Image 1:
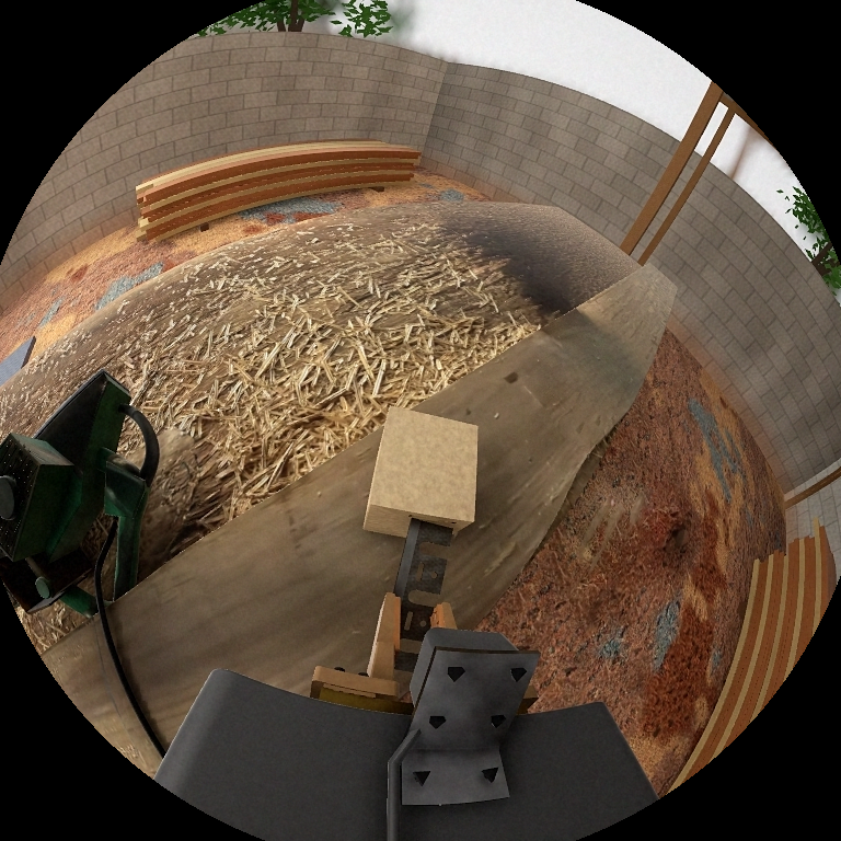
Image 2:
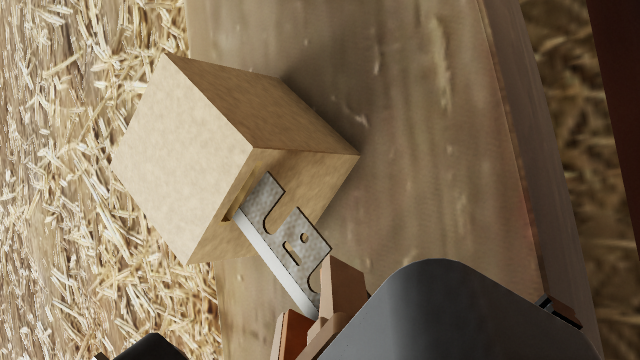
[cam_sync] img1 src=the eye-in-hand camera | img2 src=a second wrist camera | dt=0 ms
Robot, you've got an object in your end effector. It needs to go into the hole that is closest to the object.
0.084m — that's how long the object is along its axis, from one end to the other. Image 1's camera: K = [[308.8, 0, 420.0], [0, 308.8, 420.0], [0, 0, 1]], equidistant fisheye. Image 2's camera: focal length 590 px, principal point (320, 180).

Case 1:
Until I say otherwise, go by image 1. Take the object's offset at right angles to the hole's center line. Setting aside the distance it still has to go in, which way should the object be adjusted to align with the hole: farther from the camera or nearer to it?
Nearer
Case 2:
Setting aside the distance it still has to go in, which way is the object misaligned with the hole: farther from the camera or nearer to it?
Farther
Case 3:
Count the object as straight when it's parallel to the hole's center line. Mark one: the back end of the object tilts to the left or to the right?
left
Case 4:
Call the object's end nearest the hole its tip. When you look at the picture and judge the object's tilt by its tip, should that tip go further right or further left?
The tip should go further left.
